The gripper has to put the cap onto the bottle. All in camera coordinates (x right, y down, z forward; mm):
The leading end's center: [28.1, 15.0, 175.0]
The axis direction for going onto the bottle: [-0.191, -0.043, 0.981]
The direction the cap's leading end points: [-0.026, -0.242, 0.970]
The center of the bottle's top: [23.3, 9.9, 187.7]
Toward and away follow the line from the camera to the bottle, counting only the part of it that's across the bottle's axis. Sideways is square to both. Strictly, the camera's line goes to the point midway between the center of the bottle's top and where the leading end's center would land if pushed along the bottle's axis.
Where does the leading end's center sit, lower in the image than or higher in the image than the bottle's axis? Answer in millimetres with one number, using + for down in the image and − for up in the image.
4

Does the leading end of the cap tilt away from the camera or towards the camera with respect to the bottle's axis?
away

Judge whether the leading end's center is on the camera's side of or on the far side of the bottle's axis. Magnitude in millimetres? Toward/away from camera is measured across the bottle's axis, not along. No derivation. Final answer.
4 mm to the far side

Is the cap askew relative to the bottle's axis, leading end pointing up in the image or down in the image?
up
